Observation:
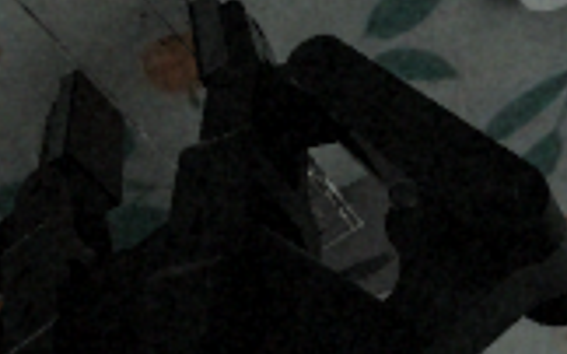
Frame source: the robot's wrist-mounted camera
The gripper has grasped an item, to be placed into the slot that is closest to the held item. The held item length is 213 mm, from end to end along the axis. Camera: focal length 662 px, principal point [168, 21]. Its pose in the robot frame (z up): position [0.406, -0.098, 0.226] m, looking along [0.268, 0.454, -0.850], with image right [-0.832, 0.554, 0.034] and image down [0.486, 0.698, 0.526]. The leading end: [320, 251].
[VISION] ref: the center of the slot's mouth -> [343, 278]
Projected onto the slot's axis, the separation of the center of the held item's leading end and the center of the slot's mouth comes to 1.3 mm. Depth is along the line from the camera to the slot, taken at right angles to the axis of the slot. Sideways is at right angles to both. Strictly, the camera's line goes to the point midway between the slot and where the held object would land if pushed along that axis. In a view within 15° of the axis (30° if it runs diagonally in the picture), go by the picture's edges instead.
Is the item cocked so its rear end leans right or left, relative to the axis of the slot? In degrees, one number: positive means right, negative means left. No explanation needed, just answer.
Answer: -1
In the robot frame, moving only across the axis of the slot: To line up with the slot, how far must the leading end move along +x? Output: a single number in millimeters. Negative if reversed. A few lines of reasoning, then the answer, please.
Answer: Move right ≈ 0.0 mm, along [-0.94, 0.00, -0.35]
Move farther from the camera ≈ -13.4 mm, along [0.35, 0.00, -0.94]
x: 0.0 × -0.94 + -13.4 × 0.35 = -4.7 mm
=> -4.7
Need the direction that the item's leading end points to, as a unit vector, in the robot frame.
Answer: [-0.01, 1.00, -0.02]
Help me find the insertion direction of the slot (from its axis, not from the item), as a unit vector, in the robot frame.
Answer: [0.00, 1.00, 0.00]
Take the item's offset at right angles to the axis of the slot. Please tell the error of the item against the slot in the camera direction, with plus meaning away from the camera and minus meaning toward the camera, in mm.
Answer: +13.4 mm
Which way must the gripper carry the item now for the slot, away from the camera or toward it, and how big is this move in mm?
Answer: Toward the camera, 13.4 mm.
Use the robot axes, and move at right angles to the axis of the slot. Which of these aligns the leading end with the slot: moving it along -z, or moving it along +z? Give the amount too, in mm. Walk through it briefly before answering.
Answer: Move right ≈ 0.0 mm, along [-0.94, 0.00, -0.35]
Move farther from the camera ≈ -13.4 mm, along [0.35, 0.00, -0.94]
z: 0.0 × -0.35 + -13.4 × -0.94 = 12.6 mm
=> +z, 12.6 mm
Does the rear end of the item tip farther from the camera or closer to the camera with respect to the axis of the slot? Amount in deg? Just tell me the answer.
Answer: Closer, 1°
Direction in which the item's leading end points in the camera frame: [0.56, 0.68, 0.47]
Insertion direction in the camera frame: [0.55, 0.70, 0.45]
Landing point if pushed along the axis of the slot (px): [322, 253]
